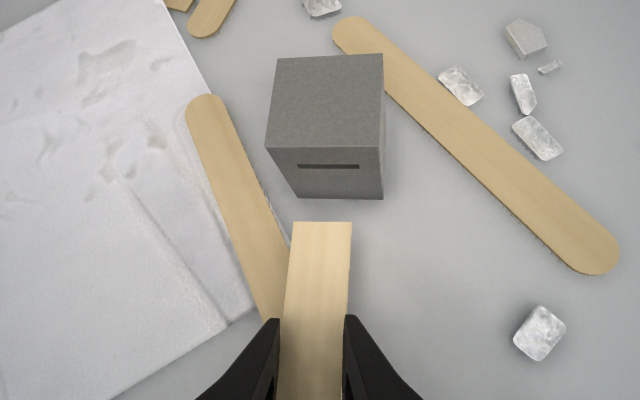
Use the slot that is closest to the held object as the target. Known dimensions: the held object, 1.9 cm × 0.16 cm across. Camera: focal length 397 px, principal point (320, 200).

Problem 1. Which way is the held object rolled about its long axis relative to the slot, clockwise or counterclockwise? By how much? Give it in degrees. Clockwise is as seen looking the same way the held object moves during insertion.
4 degrees counterclockwise
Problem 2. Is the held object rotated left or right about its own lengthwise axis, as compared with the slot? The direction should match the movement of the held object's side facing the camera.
left
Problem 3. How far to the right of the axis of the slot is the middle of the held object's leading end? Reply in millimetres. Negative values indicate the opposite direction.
-0.2
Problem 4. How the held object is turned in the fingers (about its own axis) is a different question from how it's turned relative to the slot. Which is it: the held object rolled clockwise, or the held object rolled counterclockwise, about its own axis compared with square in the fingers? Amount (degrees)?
15 degrees counterclockwise
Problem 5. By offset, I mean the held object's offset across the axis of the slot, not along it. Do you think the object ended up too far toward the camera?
No
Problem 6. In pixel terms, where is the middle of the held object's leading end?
(322, 222)
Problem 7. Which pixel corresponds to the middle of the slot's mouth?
(328, 166)
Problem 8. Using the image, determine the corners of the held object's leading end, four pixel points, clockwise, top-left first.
(293, 221), (351, 221), (352, 223), (295, 222)
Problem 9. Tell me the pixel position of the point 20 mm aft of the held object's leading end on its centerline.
(317, 285)
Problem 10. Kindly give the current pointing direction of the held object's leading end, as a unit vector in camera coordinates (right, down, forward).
[0.08, -0.94, 0.34]
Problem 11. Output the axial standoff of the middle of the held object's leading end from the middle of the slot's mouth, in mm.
18.9
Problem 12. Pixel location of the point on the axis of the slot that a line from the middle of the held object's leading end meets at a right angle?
(323, 220)
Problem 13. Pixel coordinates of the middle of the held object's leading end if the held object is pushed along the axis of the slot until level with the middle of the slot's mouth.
(327, 168)
